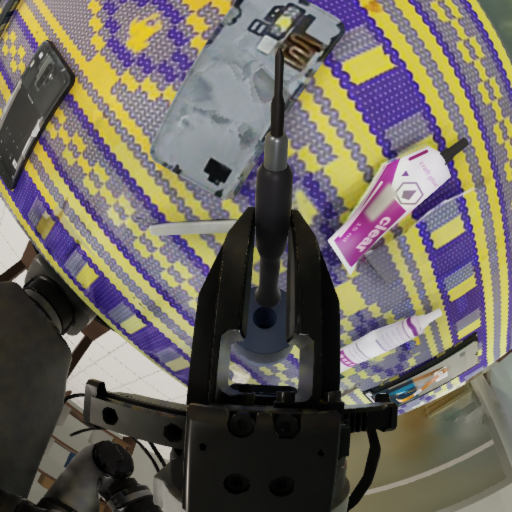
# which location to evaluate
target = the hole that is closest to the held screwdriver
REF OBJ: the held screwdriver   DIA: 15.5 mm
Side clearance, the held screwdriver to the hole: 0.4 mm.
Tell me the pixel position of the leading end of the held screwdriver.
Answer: (267, 296)
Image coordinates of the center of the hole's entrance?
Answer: (264, 317)
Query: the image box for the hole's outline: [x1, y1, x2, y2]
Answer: [252, 306, 277, 328]
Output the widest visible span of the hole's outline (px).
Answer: 25 px
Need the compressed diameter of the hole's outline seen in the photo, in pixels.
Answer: 22 px
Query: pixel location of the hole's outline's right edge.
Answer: (277, 318)
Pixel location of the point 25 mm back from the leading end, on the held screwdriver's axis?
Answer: (269, 274)
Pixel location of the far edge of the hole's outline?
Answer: (265, 306)
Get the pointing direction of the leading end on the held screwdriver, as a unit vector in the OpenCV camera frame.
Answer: [0.01, 0.61, 0.79]
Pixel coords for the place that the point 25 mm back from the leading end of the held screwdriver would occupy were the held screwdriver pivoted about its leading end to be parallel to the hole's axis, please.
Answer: (269, 274)
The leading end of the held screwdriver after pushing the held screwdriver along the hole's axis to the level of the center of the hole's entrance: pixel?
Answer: (266, 311)
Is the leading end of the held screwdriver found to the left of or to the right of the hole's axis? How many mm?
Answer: Right, 0.7 mm
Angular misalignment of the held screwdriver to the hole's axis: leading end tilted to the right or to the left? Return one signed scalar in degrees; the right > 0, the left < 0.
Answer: 1
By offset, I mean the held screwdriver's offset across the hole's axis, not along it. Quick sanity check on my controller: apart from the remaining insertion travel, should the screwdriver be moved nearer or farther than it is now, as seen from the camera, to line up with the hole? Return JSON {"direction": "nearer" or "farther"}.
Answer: {"direction": "nearer"}
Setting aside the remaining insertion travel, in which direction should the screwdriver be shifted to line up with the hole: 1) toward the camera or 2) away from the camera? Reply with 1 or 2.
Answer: 1
